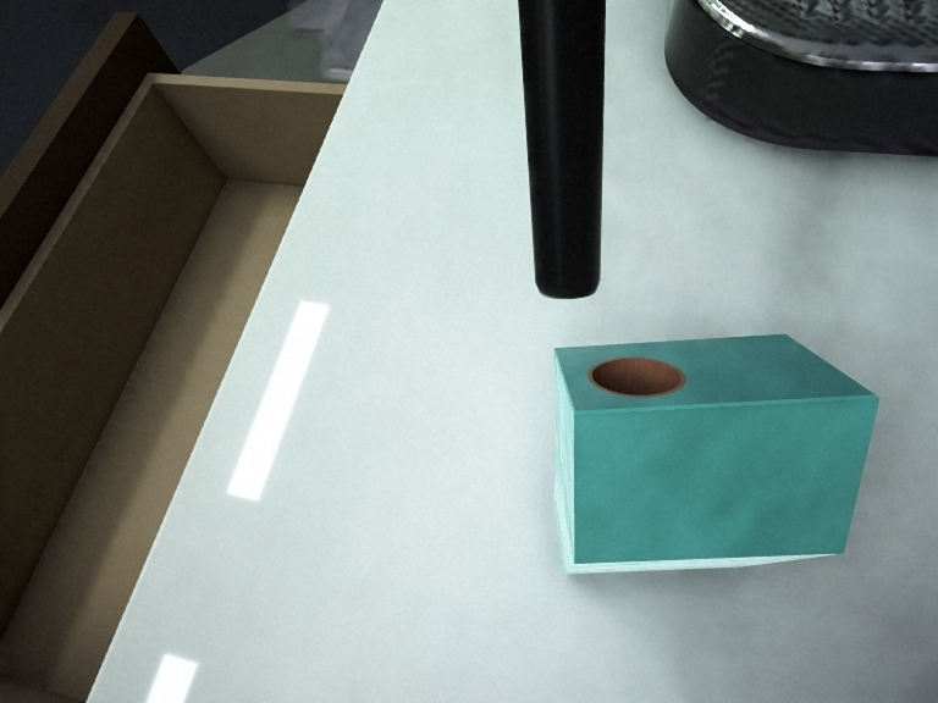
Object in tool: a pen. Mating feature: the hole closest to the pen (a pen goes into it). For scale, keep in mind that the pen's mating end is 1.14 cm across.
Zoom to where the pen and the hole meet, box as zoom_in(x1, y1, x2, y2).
zoom_in(440, 90, 850, 500)
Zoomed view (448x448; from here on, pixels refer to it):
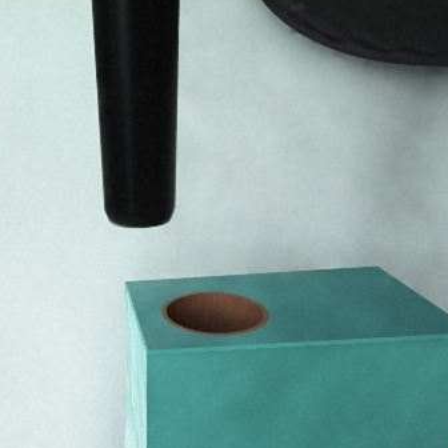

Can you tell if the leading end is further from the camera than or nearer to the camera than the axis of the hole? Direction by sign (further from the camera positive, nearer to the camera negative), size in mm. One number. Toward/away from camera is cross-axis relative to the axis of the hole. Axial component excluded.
-5

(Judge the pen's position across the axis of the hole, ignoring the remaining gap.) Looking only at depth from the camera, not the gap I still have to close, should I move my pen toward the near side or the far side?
Toward the far side.

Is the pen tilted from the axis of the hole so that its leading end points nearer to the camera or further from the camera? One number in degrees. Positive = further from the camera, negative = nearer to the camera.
-1.0

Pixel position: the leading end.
(139, 225)

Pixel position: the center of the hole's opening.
(213, 311)

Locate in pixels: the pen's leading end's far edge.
(141, 217)

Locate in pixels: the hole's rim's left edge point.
(166, 310)

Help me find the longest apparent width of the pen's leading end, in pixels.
64 px

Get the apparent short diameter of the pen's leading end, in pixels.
17 px

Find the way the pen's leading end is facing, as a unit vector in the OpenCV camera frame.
[0.09, 0.93, 0.36]

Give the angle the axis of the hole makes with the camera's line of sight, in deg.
65.1 degrees

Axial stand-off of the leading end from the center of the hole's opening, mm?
17 mm

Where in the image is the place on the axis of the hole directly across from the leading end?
(217, 216)

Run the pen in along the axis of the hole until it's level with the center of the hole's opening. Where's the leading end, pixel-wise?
(140, 321)

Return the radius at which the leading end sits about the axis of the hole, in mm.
13 mm
